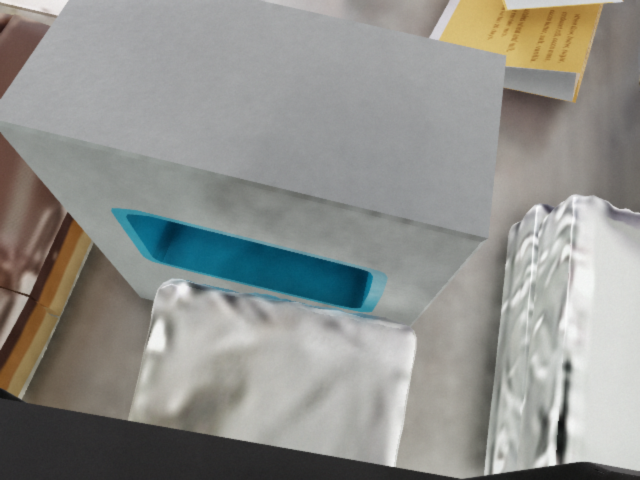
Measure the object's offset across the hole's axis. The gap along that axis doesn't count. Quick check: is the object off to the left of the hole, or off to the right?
It's off to the right.
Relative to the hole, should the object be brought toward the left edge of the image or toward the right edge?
It should be brought toward the left edge.
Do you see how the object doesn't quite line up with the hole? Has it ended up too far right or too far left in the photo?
It's ended up too far right.
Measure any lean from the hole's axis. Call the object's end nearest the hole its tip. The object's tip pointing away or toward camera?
toward
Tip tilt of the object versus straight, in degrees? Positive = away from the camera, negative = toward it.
-18°
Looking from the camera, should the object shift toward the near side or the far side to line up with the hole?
Far side
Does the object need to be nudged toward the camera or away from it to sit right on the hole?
Away from it
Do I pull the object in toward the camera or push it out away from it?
Push it out away from the camera, 6.7 mm.
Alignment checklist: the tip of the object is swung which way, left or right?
left
